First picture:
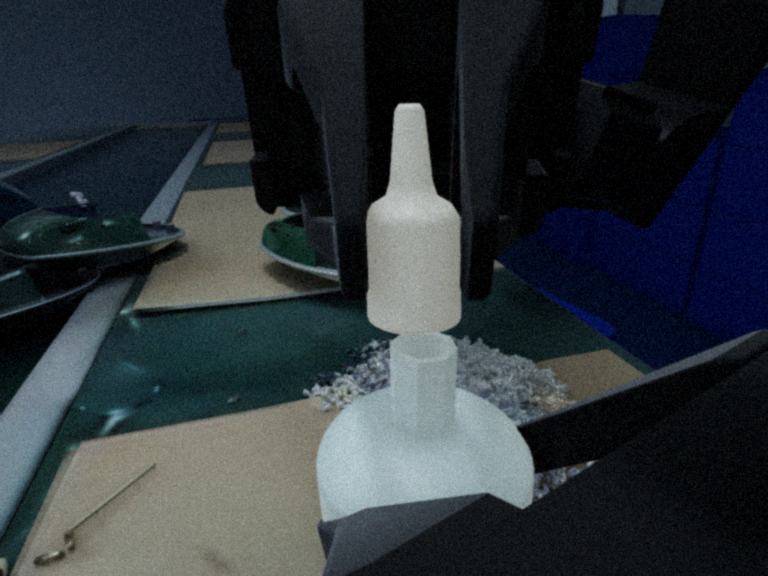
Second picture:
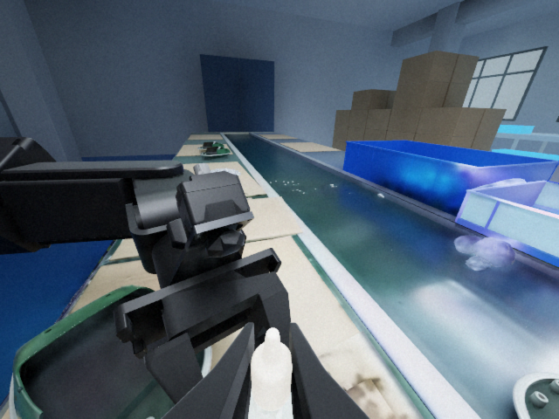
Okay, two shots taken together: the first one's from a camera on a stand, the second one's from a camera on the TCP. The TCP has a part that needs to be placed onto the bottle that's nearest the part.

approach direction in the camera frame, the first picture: [0.03, 0.92, 0.39]
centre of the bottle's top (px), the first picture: (423, 345)

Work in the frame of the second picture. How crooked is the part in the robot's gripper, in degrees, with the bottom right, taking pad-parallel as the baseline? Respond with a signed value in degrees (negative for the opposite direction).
0

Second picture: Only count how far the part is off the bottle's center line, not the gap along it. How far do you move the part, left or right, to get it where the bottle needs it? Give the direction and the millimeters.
1.8 mm left
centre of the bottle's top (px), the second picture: (267, 399)
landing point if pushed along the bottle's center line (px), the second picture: (271, 394)
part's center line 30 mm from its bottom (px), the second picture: (270, 341)

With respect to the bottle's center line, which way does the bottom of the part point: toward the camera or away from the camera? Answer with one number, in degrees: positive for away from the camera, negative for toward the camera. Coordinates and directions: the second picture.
2
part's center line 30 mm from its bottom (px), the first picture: (415, 144)
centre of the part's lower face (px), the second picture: (271, 385)
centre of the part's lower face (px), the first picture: (414, 314)

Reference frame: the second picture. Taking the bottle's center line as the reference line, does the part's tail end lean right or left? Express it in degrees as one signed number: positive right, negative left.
-1

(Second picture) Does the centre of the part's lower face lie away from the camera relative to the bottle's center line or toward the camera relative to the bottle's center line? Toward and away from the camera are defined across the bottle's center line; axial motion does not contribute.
away

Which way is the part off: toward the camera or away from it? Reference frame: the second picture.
Away from the camera, 1.7 mm.
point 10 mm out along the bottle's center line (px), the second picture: (267, 386)
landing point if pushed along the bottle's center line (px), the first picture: (414, 350)
